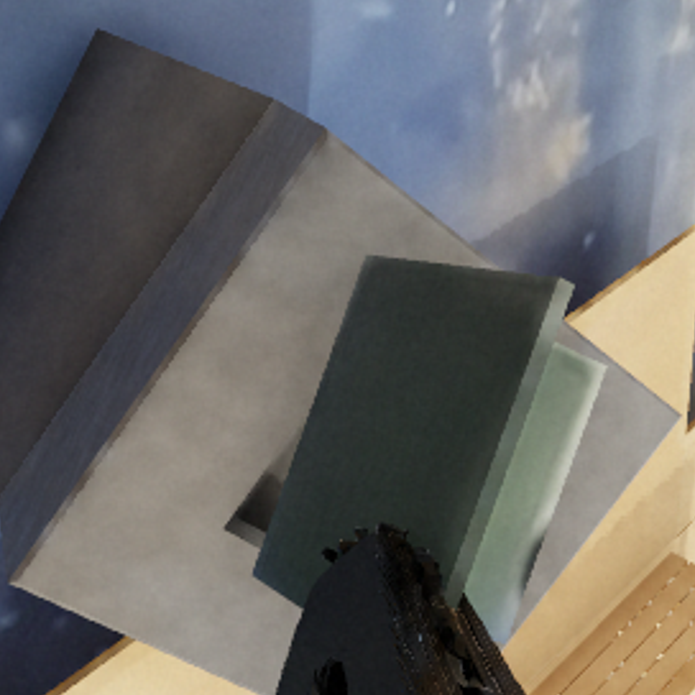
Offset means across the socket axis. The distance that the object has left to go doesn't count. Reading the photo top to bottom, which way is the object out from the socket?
Toward the top
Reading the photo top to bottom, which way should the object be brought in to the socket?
Toward the bottom
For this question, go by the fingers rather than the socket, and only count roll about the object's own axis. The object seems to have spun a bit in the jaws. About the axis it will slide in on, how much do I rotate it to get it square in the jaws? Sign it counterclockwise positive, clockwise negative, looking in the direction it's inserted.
2.1°
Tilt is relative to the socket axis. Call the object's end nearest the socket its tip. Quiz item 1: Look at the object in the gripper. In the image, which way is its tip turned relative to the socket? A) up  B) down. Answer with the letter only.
B
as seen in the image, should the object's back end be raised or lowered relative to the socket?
it should be lowered.
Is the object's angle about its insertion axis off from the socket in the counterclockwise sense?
Yes.
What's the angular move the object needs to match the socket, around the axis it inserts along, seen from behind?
11.0 degrees clockwise
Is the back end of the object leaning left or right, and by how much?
Right, 11.2°
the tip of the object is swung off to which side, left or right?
left
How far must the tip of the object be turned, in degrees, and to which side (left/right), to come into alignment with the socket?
11.2 degrees, right
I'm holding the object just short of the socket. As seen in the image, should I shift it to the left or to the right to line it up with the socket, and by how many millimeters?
To the right, 5.0 mm
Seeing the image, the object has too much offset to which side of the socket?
The left
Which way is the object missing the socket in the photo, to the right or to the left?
It's missing it to the left.
